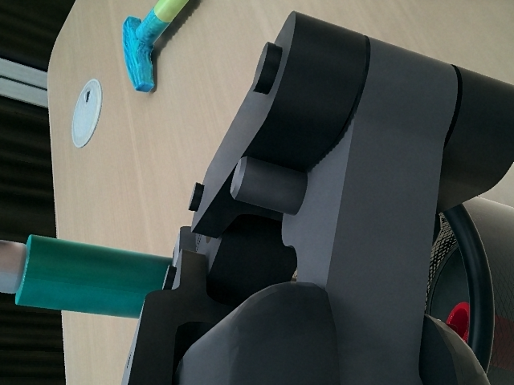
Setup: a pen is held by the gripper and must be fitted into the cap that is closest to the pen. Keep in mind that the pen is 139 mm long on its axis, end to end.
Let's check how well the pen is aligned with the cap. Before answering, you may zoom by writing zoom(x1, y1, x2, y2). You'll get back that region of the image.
zoom(400, 285, 500, 385)
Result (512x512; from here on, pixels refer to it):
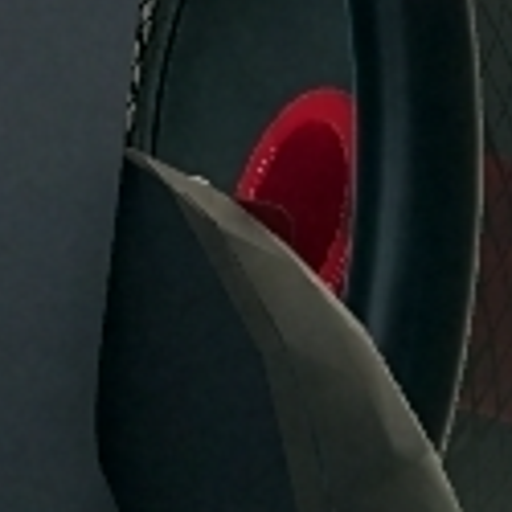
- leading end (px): (285, 234)
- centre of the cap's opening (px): (290, 213)
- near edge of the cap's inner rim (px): (335, 229)
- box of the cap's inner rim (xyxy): [239, 119, 343, 309]
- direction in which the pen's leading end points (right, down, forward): [0.89, 0.20, 0.40]

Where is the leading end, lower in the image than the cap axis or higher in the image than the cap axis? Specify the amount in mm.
lower, 1.3 mm

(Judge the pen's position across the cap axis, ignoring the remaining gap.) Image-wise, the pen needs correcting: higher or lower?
Higher

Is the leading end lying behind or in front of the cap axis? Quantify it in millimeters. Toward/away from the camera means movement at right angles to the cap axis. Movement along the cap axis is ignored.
in front, 7.3 mm

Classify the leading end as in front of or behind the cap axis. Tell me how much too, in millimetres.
in front, 7.3 mm

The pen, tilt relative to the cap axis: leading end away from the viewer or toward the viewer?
away

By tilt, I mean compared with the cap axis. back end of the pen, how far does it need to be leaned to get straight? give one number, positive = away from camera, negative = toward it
+18°
